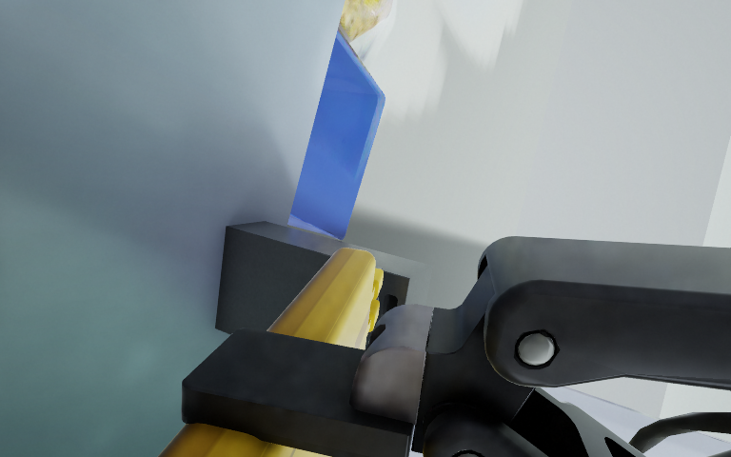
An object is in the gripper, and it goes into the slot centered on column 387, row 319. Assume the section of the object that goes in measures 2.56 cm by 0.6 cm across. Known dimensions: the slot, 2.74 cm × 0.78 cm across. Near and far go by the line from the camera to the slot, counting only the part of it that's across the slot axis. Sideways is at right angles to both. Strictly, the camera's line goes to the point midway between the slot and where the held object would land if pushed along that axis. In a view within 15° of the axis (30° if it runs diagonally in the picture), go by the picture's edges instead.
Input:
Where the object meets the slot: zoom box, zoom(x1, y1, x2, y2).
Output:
zoom(220, 180, 440, 400)
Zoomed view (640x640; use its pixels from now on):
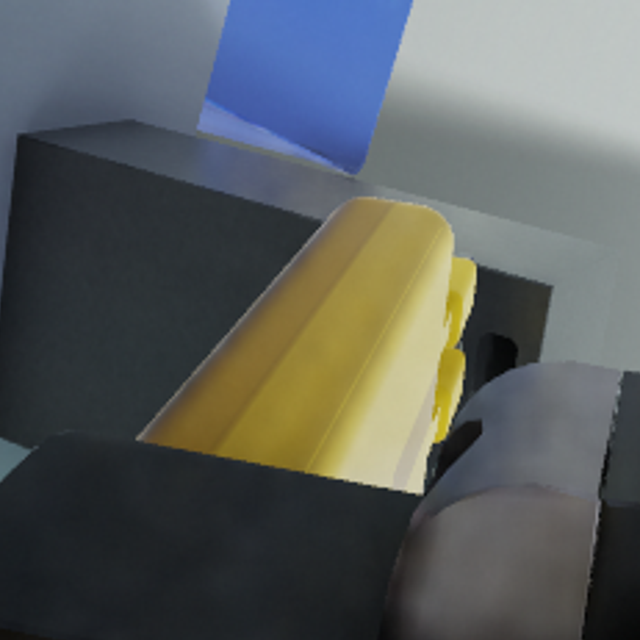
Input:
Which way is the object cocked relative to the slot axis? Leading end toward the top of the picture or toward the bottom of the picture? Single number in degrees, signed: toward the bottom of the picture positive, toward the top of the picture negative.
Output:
-14
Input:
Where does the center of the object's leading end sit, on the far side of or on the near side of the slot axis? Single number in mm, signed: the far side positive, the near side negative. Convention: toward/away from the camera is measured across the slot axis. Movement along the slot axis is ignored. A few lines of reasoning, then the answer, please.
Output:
Leading end at (459, 314), slot at (487, 405)
Gap along the axis ≈ 11.5 mm
Pushed straight in, it lands at (485, 301)
Its miss has a component of 50.7 px to the near side
Scale that way ≈ 4.88 px/mm
Offset = 50.7 / 4.88 = 10.4 mm
Answer: -10.4
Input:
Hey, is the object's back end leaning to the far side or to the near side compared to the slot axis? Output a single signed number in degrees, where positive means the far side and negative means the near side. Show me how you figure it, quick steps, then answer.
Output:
Leading end at (459, 314)
50 mm back along its center line: (408, 435)
If it were straight, that would be at (313, 388)
The difference has a component of 50.6 px to the near side
At about 6.04 px/mm, that's 50.6 / 6.04 = 8.4 mm
Its back end leans asin(8.4 / 50) = 10° that way, so its leading end points to the far side
Answer: -10
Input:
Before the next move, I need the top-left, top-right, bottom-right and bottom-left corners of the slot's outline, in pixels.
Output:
(480, 329), (519, 341), (494, 482), (456, 468)
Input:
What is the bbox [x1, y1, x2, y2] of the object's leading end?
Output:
[444, 252, 473, 375]
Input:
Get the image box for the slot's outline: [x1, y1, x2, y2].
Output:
[456, 329, 519, 482]
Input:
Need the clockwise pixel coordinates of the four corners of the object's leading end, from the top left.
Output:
(460, 252), (473, 254), (458, 375), (444, 373)
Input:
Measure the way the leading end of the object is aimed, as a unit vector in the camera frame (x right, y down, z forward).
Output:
[0.17, -0.21, 0.96]
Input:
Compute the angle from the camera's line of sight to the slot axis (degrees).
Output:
28
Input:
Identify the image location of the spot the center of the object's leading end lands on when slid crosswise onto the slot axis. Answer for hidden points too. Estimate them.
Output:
(461, 423)
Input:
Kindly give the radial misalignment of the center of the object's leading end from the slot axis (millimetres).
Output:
19.4
